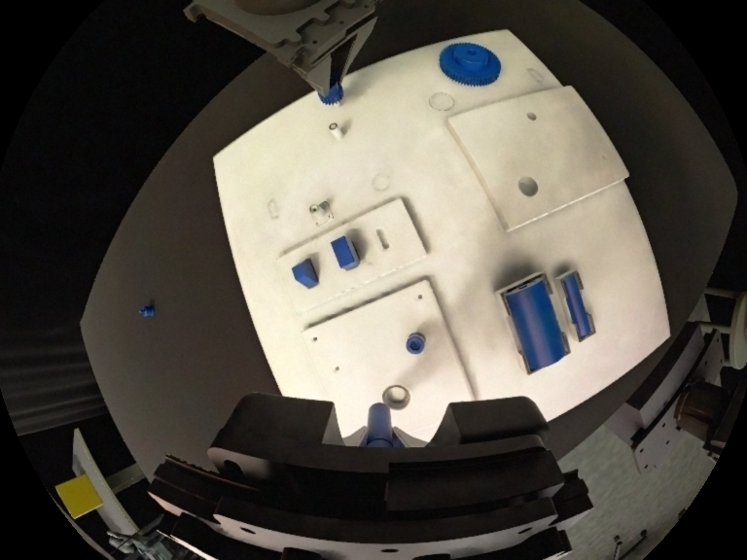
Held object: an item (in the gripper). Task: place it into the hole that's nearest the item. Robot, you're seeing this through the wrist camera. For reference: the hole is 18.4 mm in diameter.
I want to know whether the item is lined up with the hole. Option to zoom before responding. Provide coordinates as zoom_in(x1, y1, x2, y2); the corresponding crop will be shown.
zoom_in(330, 350, 440, 460)
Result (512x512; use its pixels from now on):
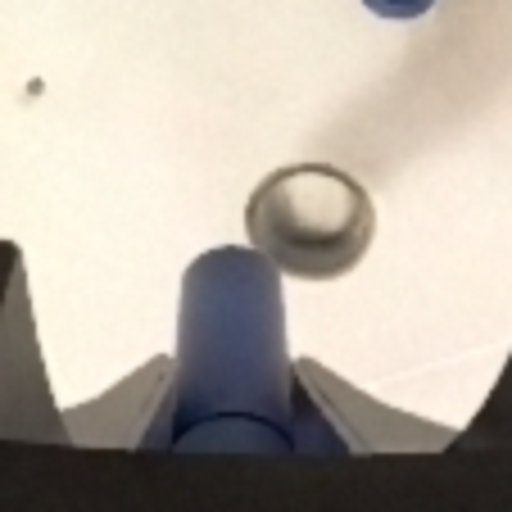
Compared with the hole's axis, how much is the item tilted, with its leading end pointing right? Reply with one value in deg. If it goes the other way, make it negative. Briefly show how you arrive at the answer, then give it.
Leading end at (231, 288)
30 mm back along its center line: (231, 387)
If it were straight, that would be at (191, 384)
The difference has a component of 39.0 px right
At about 7.71 px/mm, that's 39.0 / 7.71 = 5.1 mm
Its rear end leans asin(5.1 / 30) = 10° that way, so its leading end points left
Answer: -10
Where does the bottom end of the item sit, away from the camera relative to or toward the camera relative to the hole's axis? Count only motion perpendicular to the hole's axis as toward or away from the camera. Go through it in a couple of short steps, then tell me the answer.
Leading end at (231, 288), hole at (311, 223)
Gap along the axis ≈ 23.9 mm
Pushed straight in, it lands at (255, 229)
Its miss has a component of 22.2 px away from the camera
Scale that way ≈ 5.29 px/mm
Offset = 22.2 / 5.29 = 4.2 mm
Answer: Away
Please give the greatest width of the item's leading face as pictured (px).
104 px
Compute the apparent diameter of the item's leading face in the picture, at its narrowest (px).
88 px
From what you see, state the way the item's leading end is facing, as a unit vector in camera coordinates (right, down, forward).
[0.02, 0.03, 1.00]
